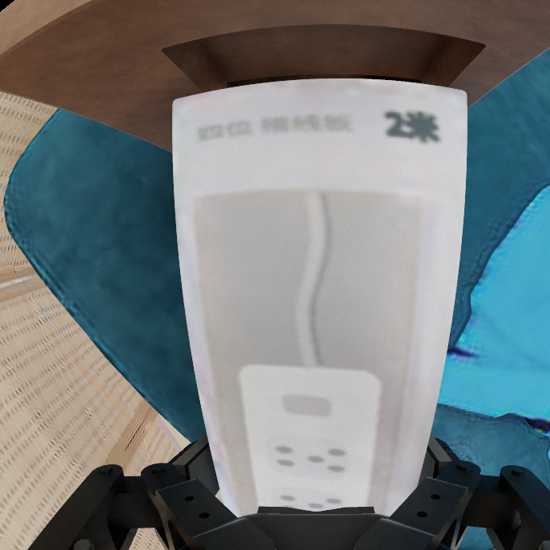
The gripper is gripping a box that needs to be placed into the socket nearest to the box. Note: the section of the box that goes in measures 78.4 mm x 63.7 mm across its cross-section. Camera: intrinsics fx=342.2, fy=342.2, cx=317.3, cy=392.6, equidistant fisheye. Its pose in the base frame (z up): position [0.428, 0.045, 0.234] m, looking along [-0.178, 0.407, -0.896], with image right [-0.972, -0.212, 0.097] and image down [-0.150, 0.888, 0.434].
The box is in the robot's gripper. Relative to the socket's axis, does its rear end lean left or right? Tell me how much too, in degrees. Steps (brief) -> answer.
Leading end at [324, 109]
50 mm back along its center line: [323, 246]
If it were straight, that would be at [326, 247]
The difference has a component of 3.5 px left
At about 2.92 px/mm, that's 3.5 / 2.92 = 1.2 mm
Its rear end leans asin(1.2 / 50) = 1° that way, so its leading end points right
Answer: 1° left
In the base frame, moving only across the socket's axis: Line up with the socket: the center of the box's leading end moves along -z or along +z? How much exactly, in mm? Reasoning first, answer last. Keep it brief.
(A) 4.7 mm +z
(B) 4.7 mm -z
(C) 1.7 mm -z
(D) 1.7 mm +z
Move right ≈ 0.1 mm, along [-0.97, -0.23, 0.12]
Move to the far side ≈ -4.7 mm, along [-0.12, -0.03, -0.99]
z: 0.1 × 0.12 + -4.7 × -0.99 = 4.7 mm
Answer: A
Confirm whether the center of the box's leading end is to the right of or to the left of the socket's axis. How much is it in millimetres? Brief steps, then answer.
Leading end at [324, 109], socket at [324, 77]
Gap along the axis ≈ 11.1 mm
Pushed straight in, it lands at [324, 83]
Its miss has a component of 0.4 px left
Scale that way ≈ 3.03 px/mm
Offset = 0.4 / 3.03 = 0.1 mm
Answer: 0.1 mm left
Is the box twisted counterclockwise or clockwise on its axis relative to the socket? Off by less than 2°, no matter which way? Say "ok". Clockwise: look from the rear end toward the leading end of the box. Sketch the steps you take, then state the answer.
Across its leading end, its midline runs from [214, 120] to [441, 117]
Matched to the socket, that would run from [210, 117] to [438, 120]
So it's rolled about 6° counterclockwise
Answer: Counterclockwise
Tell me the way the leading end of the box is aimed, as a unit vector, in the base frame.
[0.21, -0.97, 0.07]
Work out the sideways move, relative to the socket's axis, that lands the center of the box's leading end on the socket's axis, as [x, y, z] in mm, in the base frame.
[0.5, 0.1, 4.7]
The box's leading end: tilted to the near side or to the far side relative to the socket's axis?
Near side
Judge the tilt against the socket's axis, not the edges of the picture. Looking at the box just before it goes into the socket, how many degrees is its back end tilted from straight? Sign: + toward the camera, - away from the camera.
-4°
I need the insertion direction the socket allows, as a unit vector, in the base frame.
[0.23, -0.97, 0.00]
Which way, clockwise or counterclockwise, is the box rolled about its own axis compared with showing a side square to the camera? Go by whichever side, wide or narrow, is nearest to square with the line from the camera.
Counterclockwise
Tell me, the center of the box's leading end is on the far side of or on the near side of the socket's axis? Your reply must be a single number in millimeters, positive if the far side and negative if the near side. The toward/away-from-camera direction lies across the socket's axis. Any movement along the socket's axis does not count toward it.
4.7
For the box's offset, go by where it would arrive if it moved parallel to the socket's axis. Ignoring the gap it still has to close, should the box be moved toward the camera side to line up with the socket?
Yes
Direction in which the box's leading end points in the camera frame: [0.01, -0.87, -0.50]
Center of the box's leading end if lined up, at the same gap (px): [324, 104]
